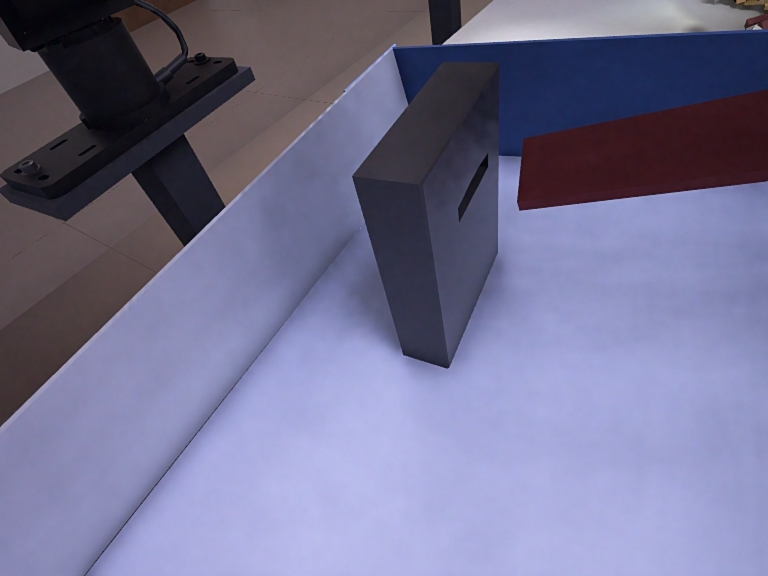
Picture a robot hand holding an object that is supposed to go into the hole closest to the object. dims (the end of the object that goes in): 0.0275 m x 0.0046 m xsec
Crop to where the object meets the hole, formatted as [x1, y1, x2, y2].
[320, 0, 750, 430]
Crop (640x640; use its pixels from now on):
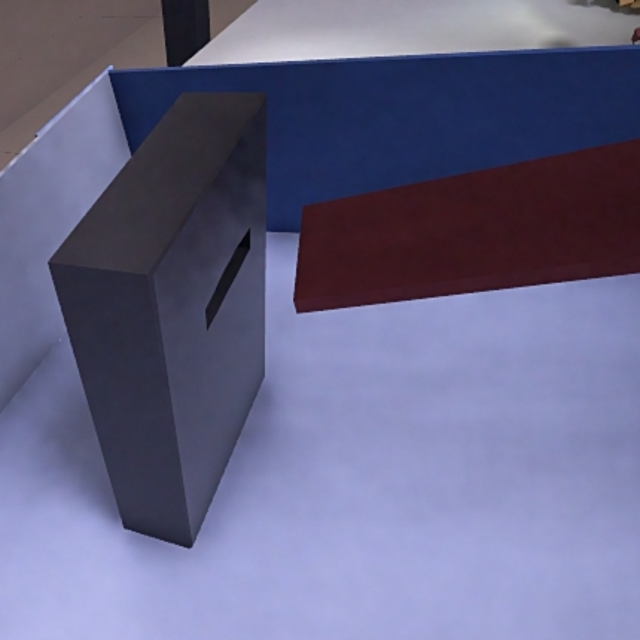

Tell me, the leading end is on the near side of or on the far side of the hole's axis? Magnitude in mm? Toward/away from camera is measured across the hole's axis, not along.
5 mm to the far side

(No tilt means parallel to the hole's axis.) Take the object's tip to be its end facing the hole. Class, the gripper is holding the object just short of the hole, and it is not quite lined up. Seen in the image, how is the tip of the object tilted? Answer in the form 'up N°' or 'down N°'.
down 15°

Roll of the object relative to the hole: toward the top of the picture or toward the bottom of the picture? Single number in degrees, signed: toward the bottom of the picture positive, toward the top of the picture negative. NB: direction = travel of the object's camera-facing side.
10

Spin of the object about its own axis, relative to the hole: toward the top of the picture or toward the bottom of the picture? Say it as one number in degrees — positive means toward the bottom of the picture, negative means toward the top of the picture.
10

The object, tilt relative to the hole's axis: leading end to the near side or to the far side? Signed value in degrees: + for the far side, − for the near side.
0
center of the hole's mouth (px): [229, 275]
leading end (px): [299, 257]
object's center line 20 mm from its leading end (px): [406, 239]
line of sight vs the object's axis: 80 degrees
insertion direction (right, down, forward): [-0.88, -0.22, 0.42]
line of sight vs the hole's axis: 74 degrees
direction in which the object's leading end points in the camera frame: [-0.88, 0.04, 0.48]
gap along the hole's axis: 13 mm
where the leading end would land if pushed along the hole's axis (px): [239, 251]
